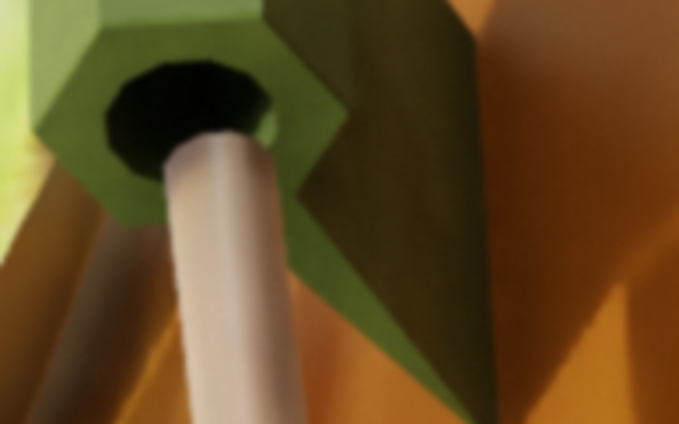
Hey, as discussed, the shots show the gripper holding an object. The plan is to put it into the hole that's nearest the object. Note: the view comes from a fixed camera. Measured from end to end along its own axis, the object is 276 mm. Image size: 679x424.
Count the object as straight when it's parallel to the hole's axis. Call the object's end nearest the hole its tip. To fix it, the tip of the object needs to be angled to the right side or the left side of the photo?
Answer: It needs to be angled to the right side.
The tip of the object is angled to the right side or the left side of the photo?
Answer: It is angled to the left side.
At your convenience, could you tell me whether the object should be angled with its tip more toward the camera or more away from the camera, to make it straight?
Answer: Away
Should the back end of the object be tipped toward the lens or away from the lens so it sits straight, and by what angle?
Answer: Toward the lens, 3°
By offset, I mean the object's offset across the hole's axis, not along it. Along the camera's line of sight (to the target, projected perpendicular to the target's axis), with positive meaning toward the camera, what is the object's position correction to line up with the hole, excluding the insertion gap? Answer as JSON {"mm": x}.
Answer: {"mm": 0.7}
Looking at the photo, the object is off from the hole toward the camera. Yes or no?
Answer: No
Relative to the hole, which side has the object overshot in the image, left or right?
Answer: Right
